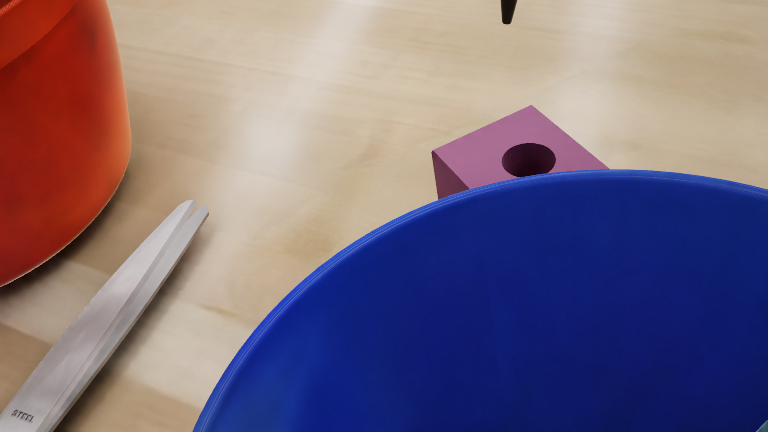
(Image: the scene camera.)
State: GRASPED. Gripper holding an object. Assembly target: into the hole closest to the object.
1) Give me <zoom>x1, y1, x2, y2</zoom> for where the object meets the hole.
<zoom>390, 0, 660, 270</zoom>
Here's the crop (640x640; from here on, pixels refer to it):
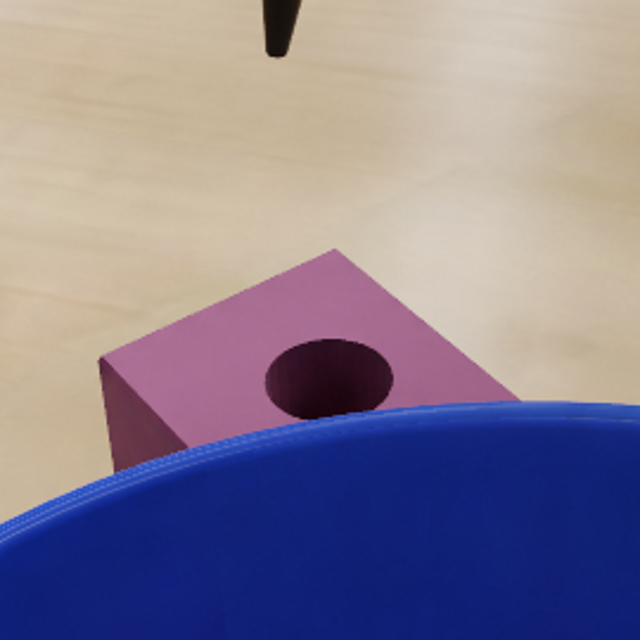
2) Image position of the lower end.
[276, 51]
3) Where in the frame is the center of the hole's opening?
[328, 379]
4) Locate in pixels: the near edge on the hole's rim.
[330, 422]
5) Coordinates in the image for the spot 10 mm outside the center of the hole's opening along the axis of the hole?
[325, 283]
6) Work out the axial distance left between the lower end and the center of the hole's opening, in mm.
31.0 mm
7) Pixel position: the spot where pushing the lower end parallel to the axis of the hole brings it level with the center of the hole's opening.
[292, 380]
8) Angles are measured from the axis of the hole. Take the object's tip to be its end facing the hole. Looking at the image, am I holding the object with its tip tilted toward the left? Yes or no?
Yes
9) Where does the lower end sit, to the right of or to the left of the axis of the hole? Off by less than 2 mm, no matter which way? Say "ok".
Left
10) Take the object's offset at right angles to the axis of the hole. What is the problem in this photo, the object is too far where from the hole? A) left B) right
A
